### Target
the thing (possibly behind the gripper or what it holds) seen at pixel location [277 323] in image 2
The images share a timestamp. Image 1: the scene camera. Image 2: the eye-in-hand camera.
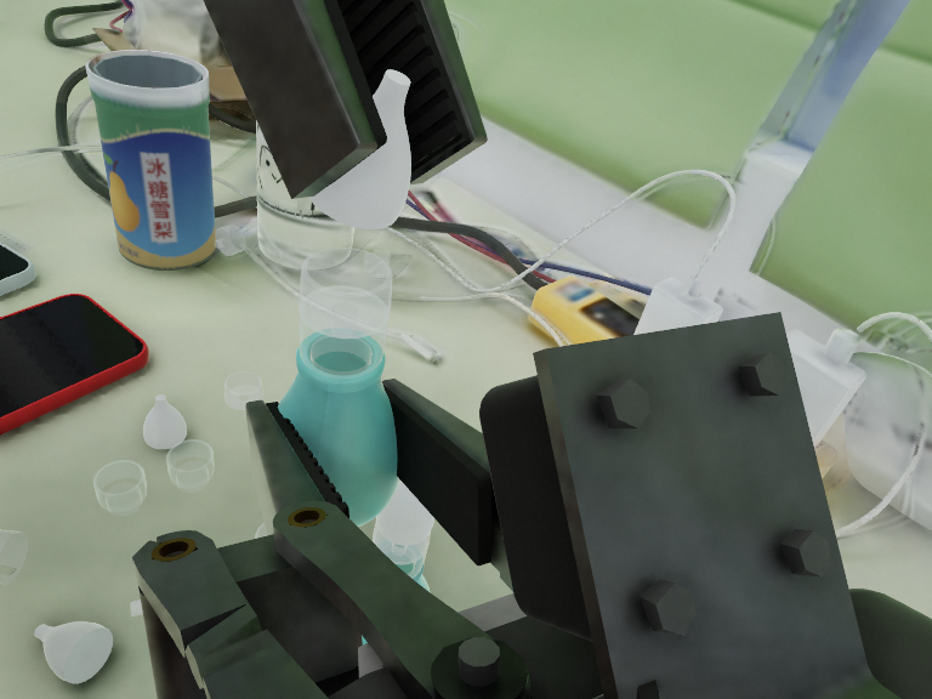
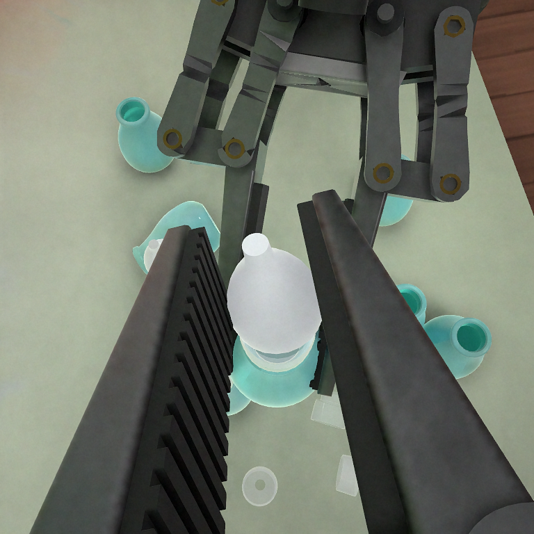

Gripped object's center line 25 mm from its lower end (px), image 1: (396, 83)
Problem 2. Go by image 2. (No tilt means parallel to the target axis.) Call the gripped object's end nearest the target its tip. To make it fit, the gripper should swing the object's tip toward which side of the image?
Left
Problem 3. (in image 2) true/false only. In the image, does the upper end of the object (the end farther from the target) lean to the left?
true
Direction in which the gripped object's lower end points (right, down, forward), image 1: [-0.41, 0.64, 0.65]
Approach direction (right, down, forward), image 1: [-0.18, 0.77, 0.62]
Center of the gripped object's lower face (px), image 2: (277, 310)
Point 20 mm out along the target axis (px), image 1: (355, 183)
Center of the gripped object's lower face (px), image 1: (352, 196)
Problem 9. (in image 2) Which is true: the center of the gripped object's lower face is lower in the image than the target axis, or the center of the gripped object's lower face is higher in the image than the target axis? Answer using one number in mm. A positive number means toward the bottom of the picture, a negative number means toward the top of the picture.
0
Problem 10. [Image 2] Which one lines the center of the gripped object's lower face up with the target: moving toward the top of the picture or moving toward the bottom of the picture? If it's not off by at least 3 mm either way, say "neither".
neither
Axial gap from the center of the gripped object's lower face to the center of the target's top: 17 mm
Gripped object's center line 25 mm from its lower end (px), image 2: (256, 247)
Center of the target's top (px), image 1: (347, 269)
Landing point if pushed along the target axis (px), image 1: (346, 268)
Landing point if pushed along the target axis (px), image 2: (277, 325)
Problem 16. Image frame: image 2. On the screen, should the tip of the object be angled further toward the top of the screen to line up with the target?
Yes
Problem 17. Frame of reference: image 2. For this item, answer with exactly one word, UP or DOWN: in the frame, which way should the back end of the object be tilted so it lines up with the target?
DOWN
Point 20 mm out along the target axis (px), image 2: (277, 305)
